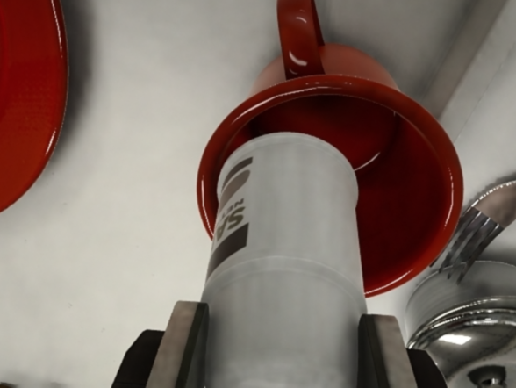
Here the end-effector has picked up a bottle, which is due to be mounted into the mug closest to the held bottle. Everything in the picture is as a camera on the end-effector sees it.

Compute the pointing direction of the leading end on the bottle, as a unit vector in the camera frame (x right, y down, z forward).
[0.04, -0.50, 0.87]
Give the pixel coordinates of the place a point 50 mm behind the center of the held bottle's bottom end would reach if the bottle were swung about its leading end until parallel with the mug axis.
x=268, y=311
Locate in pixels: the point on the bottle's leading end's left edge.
x=218, y=188
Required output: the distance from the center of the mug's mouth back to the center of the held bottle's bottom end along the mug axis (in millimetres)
5.0 mm
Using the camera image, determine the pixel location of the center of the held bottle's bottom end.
x=287, y=191
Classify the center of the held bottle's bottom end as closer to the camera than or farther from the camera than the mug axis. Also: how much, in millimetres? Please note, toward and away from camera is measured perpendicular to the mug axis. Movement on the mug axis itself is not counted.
closer, 7.8 mm
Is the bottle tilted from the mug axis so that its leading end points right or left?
left
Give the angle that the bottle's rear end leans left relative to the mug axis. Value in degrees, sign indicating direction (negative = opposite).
-3.8
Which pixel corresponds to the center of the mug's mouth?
x=327, y=206
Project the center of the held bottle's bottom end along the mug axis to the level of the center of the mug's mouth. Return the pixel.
x=288, y=183
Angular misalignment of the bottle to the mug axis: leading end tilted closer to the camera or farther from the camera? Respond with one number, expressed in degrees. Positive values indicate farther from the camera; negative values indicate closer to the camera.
-5.0
